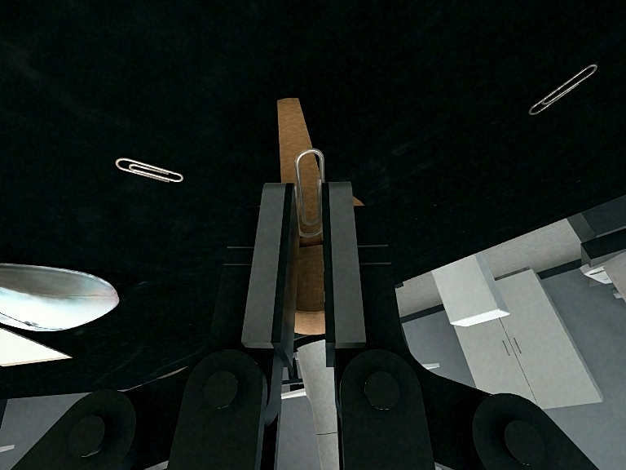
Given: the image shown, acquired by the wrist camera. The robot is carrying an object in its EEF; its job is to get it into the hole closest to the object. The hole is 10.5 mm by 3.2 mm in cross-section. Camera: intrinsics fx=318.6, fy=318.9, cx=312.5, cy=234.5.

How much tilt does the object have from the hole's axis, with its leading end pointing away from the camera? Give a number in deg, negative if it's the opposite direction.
-12
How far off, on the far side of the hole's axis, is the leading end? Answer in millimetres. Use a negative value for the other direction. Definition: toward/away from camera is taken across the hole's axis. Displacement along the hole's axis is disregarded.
-2.8
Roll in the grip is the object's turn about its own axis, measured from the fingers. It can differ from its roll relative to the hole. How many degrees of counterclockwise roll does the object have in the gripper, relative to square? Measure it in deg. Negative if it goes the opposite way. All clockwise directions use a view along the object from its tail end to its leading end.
16
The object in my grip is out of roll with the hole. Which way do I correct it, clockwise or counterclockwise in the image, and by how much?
Clockwise, by 7°.
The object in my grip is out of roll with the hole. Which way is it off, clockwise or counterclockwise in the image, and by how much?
Counterclockwise, by 7°.
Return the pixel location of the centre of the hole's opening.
(311, 241)
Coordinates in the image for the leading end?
(311, 236)
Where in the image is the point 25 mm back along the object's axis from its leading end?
(307, 164)
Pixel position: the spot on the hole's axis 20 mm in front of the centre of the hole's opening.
(310, 205)
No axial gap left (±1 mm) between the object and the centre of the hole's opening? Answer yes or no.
No
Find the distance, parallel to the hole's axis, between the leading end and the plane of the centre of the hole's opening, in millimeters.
8.5 mm
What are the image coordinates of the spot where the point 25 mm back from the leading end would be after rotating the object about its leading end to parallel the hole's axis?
(310, 181)
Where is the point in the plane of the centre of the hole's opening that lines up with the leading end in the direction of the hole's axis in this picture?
(311, 249)
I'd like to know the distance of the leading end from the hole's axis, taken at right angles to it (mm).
2.8 mm
